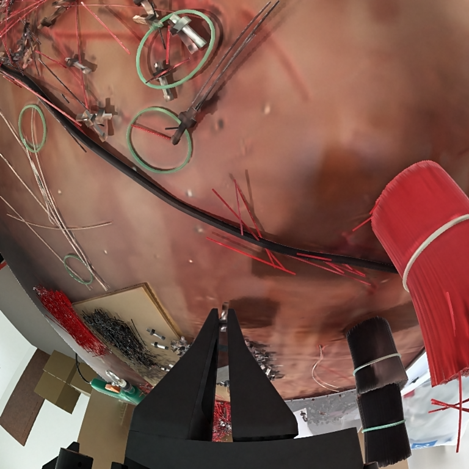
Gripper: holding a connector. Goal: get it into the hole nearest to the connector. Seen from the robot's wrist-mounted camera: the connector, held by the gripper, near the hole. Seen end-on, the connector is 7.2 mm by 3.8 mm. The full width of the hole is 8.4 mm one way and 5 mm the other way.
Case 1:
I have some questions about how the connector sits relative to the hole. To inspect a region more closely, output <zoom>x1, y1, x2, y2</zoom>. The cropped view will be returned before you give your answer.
<zoom>170, 280, 270, 380</zoom>
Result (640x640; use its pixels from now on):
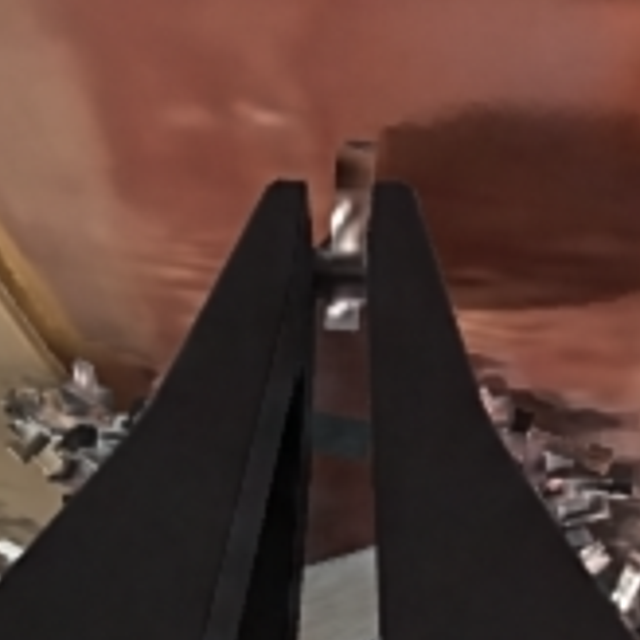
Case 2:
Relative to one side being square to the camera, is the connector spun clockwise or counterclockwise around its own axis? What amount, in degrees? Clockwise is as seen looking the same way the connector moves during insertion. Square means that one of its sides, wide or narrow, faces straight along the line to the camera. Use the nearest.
counterclockwise, 1°
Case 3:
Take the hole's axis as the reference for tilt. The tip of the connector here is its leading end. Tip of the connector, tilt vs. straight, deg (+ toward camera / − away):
18°
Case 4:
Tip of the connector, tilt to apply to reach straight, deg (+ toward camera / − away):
-18°
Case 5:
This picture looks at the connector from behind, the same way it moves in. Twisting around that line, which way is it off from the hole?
Counterclockwise.
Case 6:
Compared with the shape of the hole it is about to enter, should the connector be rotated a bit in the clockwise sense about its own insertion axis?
Yes
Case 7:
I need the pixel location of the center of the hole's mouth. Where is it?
(329, 434)
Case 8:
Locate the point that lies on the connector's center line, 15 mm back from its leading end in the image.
(352, 195)
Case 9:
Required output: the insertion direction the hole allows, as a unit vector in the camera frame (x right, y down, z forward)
[-0.10, 0.81, 0.57]
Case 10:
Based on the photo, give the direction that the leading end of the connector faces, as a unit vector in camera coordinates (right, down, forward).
[-0.09, 0.95, 0.29]
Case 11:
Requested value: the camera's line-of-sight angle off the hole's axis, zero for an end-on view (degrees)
27°
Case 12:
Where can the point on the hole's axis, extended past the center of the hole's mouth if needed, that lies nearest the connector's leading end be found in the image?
(343, 323)
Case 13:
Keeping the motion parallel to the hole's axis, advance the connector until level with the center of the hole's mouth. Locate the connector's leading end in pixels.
(327, 435)
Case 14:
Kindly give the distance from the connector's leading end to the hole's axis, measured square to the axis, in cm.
0.02 cm
